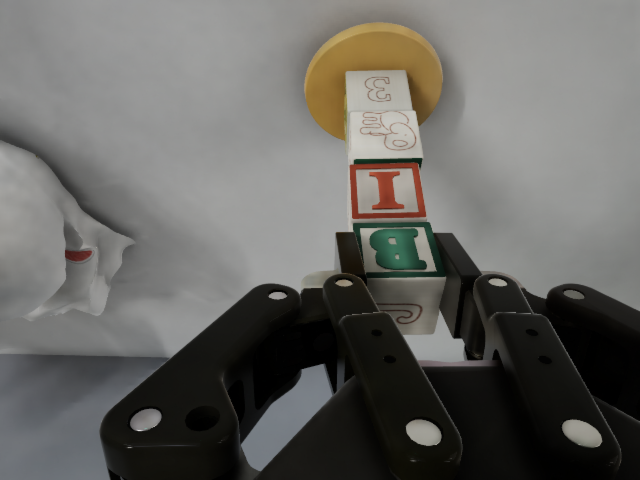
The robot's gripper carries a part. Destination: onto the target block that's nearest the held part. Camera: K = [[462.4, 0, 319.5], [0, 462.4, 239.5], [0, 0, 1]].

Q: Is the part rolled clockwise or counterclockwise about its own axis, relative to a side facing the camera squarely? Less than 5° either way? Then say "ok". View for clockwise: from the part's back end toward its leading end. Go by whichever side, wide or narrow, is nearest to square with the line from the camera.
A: clockwise
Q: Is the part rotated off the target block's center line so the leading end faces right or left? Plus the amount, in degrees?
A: 3° left
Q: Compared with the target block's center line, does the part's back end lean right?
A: yes
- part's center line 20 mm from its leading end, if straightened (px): [392, 296]
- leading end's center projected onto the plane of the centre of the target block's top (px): [385, 234]
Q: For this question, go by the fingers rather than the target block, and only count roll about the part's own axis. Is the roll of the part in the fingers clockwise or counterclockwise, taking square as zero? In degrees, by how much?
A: 1° counterclockwise
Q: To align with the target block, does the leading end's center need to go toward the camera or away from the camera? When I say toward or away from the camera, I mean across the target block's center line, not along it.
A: away
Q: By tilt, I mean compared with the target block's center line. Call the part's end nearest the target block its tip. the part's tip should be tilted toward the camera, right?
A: yes
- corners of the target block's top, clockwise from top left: [350, 219], [428, 218], [417, 259], [349, 261]
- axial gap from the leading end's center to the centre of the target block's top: 8.2 mm
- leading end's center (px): [387, 251]
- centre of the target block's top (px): [386, 241]
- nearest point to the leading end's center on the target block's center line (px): [387, 257]
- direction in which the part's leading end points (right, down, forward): [-0.01, -0.65, 0.76]
